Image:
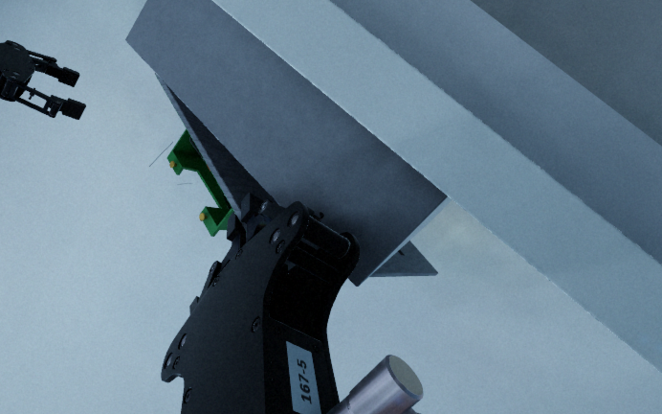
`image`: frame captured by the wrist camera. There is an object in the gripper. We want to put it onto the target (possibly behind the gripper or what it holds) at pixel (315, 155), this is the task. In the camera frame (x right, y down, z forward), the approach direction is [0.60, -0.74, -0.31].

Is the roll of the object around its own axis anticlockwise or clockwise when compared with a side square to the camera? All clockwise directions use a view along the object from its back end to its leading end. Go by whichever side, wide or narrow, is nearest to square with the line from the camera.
anticlockwise
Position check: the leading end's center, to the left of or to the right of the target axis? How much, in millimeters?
right, 13.4 mm
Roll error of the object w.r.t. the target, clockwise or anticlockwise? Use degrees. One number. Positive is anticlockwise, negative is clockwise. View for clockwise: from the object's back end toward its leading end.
+16.5
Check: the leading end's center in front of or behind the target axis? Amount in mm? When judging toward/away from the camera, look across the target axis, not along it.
Can't tell exactly from this view: somewhere between 19.0 mm in front and 4.0 mm in front. I'd look again from closer, or from another side.
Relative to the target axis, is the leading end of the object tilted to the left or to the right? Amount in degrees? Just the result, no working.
right, 1.2 degrees
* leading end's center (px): (314, 183)
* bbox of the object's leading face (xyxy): [157, 69, 438, 274]
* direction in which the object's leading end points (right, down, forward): [0.61, -0.72, -0.31]
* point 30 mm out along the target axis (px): (292, 183)
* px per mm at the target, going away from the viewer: 0.3
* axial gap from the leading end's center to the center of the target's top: 16.0 mm
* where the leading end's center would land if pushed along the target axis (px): (327, 167)
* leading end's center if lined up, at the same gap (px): (303, 170)
